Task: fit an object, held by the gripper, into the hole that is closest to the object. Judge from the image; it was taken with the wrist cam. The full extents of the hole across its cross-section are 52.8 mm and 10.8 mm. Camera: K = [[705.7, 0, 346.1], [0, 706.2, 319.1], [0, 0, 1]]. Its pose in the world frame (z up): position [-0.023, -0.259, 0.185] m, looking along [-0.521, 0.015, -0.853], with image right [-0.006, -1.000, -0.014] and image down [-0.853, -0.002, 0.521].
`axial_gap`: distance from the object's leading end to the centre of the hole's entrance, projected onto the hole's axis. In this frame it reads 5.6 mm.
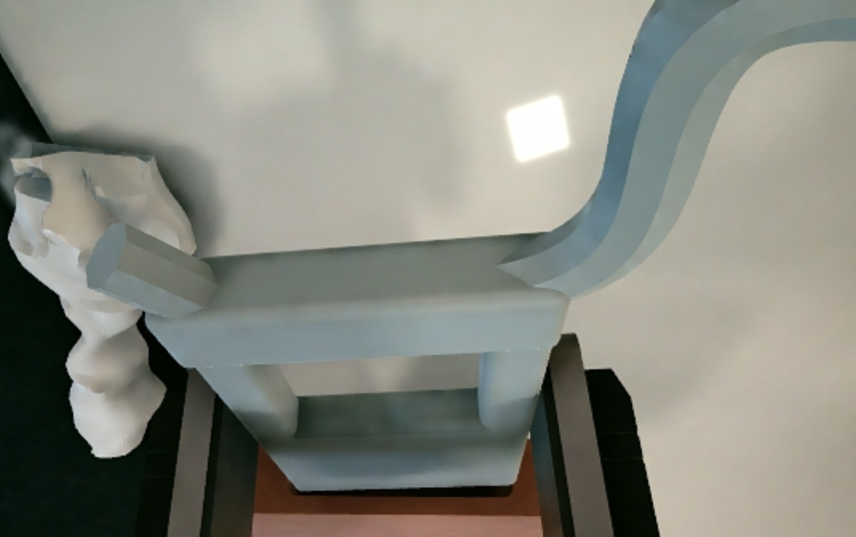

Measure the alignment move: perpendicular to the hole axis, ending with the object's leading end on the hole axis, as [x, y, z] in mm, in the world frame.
[0.7, 0.6, -1.6]

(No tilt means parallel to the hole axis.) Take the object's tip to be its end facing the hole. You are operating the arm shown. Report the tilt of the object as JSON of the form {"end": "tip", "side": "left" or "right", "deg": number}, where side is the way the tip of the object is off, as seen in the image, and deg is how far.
{"end": "tip", "side": "right", "deg": 6}

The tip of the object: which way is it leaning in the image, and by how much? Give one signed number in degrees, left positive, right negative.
-6°

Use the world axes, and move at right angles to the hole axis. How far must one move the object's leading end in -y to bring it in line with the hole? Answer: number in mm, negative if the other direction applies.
-1

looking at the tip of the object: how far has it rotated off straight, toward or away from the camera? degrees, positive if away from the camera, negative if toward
+8°

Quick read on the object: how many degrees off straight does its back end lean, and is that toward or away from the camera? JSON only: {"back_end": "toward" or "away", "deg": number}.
{"back_end": "toward", "deg": 8}

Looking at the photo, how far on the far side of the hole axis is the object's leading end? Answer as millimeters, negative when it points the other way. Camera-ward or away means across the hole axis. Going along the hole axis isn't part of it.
-2

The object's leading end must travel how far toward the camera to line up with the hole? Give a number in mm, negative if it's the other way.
-2

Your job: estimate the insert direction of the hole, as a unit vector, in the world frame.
[-0.91, 0.00, -0.42]

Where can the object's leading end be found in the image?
(403, 472)

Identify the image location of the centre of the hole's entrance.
(399, 474)

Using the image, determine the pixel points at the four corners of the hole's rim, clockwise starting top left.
(289, 452), (508, 453), (514, 497), (286, 495)

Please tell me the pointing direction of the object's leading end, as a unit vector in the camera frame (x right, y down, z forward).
[0.14, 0.45, 0.88]

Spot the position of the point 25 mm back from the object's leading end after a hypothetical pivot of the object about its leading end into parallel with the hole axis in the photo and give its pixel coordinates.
(410, 425)

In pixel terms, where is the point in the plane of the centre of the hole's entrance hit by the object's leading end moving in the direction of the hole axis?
(402, 481)

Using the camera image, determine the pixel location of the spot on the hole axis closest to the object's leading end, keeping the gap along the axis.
(400, 465)
